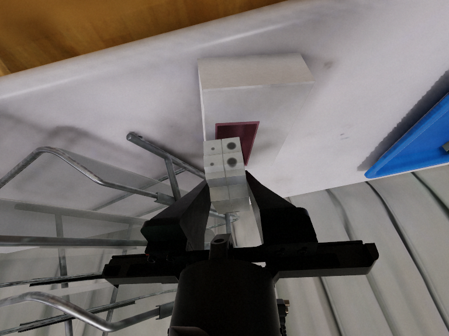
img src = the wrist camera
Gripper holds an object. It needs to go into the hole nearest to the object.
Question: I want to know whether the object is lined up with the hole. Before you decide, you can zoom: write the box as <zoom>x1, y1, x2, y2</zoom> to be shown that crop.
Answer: <zoom>150, 90, 290, 230</zoom>
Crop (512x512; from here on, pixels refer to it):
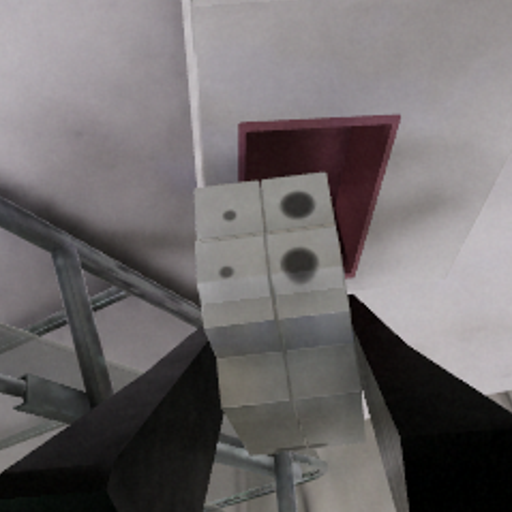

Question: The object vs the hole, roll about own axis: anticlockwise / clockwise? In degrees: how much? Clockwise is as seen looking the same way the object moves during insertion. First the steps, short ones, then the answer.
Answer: Across its leading end, its midline runs from (221, 261) to (334, 243)
Matched to the hole, that would run from (220, 256) to (334, 249)
So it's rolled about 10° anticlockwise
Answer: 10° anticlockwise

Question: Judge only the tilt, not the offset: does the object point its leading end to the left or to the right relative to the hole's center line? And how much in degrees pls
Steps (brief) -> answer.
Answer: Leading end at (277, 252)
50 mm back along its center line: (298, 418)
If it were straight, that would be at (310, 421)
The difference has a component of 11.0 px to the left
At about 4.02 px/mm, that's 11.0 / 4.02 = 2.7 mm
Its tail end leans asin(2.7 / 50) = 3° that way, so its leading end points to the right
Answer: 3° right

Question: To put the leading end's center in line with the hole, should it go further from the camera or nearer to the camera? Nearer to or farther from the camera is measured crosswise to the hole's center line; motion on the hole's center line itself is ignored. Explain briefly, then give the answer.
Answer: Leading end at (277, 252), hole at (307, 214)
Gap along the axis ≈ 12.9 mm
Pushed straight in, it lands at (270, 215)
Its miss has a component of 6.8 px nearer to the camera
Scale that way ≈ 1.88 px/mm
Offset = 6.8 / 1.88 = 3.6 mm
Answer: Further

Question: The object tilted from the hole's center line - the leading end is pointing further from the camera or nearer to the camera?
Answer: Further

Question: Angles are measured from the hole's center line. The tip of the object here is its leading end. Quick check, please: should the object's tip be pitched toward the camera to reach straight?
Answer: Yes
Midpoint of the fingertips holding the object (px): (287, 310)
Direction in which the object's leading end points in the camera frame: [-0.10, -0.85, 0.52]
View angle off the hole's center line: 57°
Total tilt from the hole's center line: 5°
